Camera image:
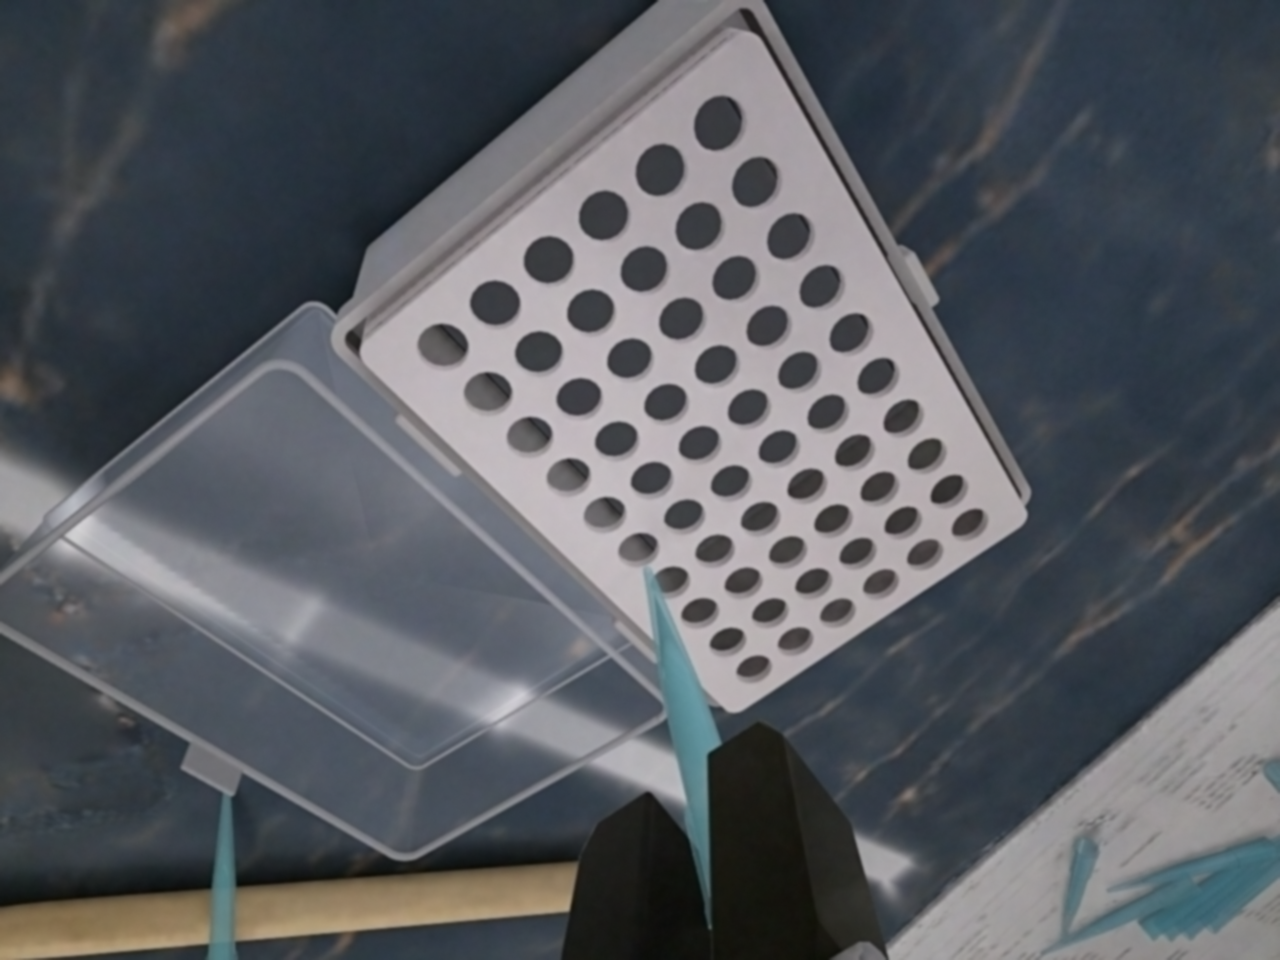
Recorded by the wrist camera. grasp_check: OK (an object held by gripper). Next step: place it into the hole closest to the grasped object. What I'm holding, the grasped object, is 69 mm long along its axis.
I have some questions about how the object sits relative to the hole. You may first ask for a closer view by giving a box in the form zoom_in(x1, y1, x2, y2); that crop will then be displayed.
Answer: zoom_in(560, 500, 730, 670)
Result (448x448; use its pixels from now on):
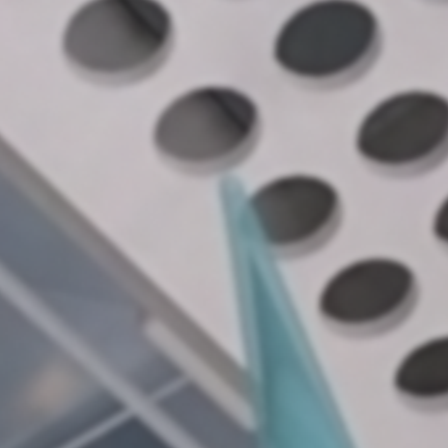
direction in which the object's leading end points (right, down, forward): [-0.16, -0.51, 0.85]
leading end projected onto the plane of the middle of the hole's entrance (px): (218, 151)
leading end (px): (229, 182)
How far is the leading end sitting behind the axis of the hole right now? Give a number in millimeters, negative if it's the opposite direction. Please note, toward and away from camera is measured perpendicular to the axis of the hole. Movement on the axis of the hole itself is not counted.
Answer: 1.8
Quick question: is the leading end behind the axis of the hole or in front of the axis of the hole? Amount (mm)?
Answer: behind, 1.8 mm
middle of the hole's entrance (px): (208, 133)
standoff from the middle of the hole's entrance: 3.8 mm
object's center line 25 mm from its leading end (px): (300, 428)
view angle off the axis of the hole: 37°
